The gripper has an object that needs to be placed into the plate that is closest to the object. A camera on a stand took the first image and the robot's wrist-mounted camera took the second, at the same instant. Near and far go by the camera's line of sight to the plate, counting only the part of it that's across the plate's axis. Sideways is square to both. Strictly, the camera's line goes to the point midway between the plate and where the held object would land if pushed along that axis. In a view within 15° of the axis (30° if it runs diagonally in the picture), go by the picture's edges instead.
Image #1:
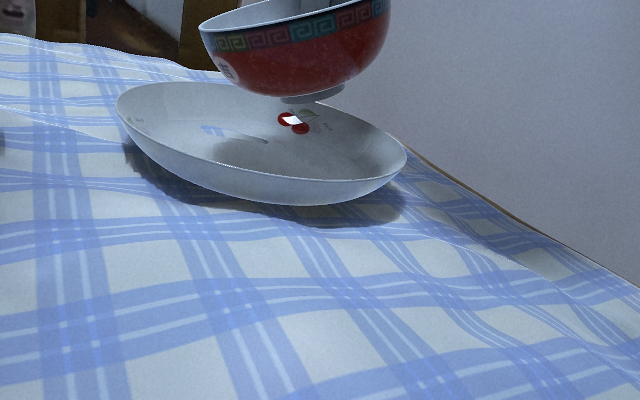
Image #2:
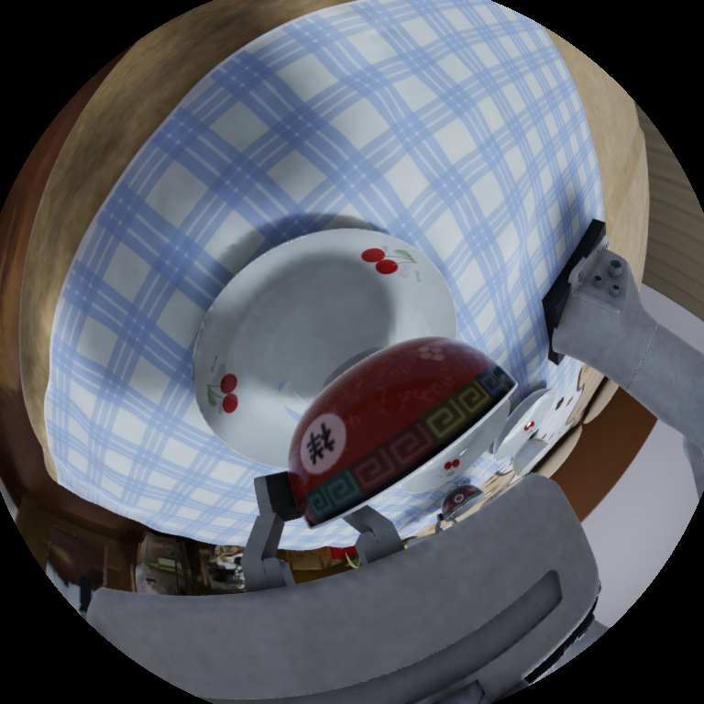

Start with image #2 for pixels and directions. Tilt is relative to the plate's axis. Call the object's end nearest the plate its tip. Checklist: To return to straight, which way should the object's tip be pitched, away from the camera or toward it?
The tip should be pitched 25° away from the camera.
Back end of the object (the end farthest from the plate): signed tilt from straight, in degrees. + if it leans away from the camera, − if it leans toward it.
25°
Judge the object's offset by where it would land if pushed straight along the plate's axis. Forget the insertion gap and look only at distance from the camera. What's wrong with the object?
Too close to the camera.
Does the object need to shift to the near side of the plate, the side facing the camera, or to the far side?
far
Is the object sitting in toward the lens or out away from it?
in
